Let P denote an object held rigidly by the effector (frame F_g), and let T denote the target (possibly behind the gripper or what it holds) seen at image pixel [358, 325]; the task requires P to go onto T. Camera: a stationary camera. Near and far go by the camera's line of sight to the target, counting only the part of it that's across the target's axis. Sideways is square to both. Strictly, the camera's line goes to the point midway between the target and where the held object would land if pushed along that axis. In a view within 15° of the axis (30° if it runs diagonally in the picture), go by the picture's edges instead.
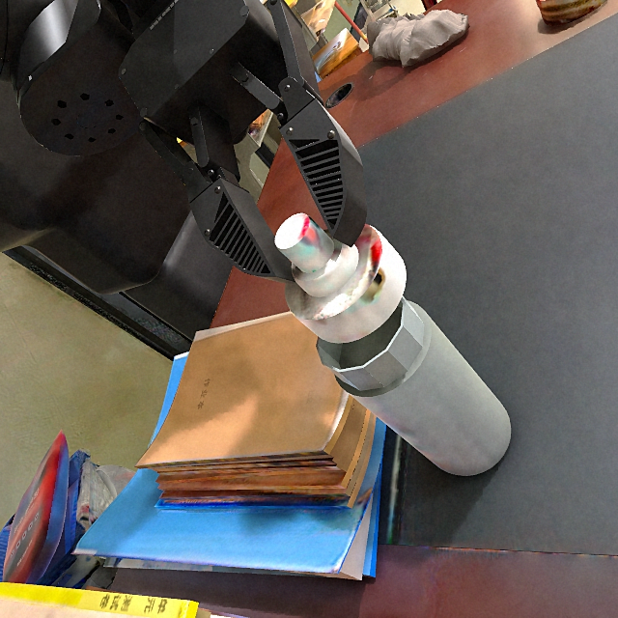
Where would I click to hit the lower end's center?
(353, 291)

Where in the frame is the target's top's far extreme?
(337, 302)

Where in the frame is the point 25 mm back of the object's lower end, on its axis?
(327, 266)

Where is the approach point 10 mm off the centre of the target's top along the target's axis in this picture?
(347, 314)

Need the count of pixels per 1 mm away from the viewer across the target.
1.3

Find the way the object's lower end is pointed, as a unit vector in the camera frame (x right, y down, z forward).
[0.58, 0.48, 0.66]

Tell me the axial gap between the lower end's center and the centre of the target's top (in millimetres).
6.8 mm

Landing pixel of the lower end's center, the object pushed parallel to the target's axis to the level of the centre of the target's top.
(360, 298)

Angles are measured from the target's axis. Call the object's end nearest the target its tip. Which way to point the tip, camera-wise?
Toward the camera.

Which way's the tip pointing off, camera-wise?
Away from the camera.

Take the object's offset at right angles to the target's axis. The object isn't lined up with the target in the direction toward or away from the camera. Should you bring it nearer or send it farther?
Nearer

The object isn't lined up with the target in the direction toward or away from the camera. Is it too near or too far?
Too far
